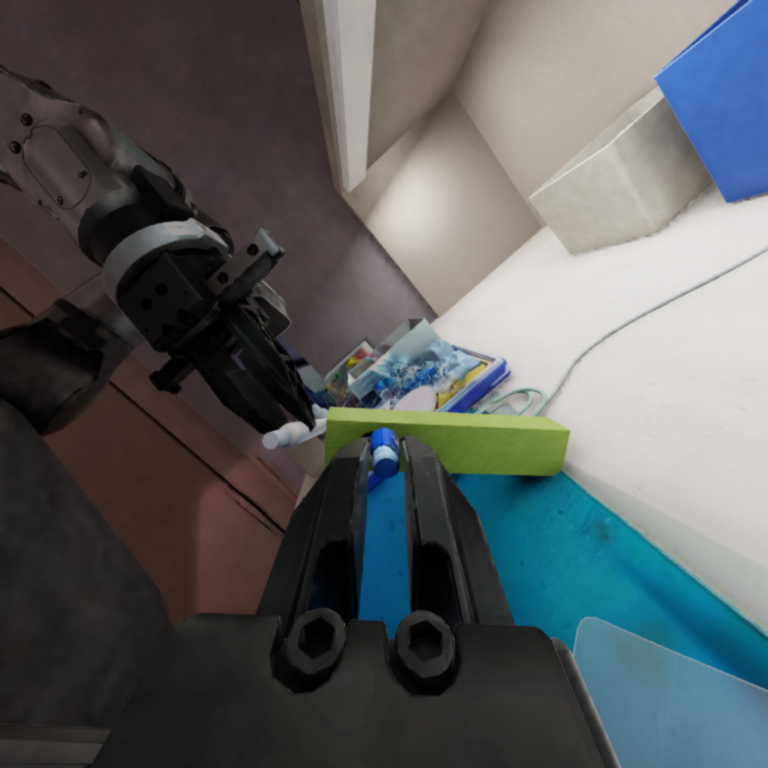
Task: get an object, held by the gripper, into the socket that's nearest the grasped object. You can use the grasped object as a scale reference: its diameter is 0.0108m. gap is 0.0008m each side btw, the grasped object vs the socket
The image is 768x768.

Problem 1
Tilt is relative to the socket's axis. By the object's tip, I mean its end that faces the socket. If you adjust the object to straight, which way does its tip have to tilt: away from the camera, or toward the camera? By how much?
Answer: Away from the camera, 4 degrees
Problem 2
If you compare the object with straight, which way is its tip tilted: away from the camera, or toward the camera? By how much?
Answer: Toward the camera, 4 degrees
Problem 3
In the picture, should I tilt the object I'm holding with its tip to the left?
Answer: Yes
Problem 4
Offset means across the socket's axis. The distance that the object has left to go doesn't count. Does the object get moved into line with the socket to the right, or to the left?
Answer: left
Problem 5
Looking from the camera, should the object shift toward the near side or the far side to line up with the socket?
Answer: Far side
